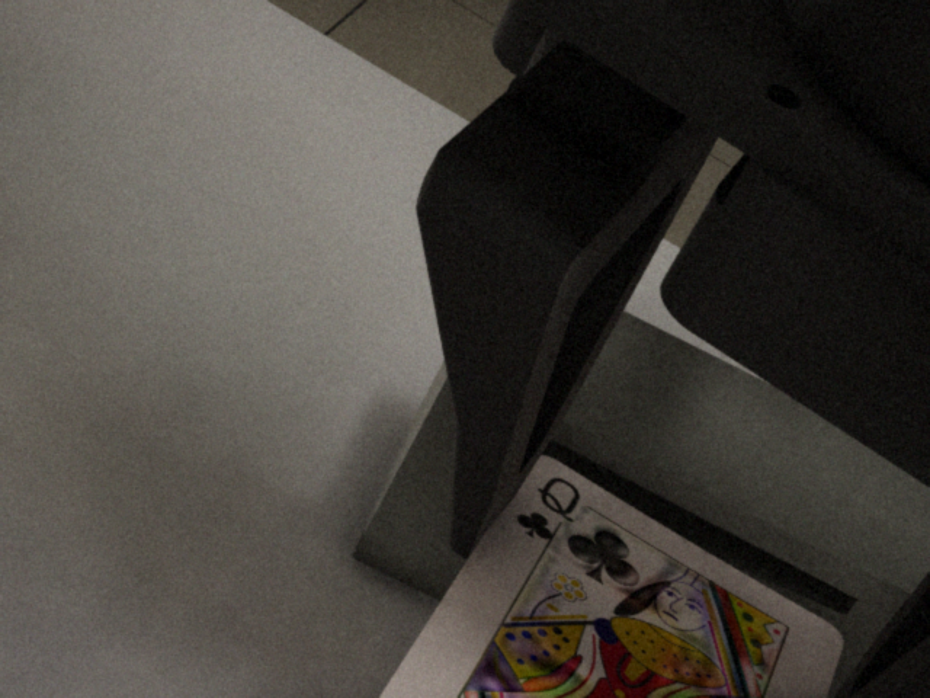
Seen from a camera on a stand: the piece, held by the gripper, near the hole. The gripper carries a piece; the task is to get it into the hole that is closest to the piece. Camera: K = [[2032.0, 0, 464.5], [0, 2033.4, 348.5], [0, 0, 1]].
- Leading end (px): (690, 541)
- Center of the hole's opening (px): (683, 526)
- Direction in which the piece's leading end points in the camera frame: [0.33, -0.43, 0.84]
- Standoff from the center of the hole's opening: 11 mm
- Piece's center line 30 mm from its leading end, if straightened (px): (667, 663)
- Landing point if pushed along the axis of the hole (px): (698, 502)
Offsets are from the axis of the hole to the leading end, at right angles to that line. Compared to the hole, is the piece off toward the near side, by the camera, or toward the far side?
Toward the near side, 5 mm.
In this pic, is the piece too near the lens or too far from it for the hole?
Too near
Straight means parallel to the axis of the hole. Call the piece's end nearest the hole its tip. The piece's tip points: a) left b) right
b
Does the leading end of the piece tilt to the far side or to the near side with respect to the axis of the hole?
Far side
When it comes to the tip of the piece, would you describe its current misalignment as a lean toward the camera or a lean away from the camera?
Away
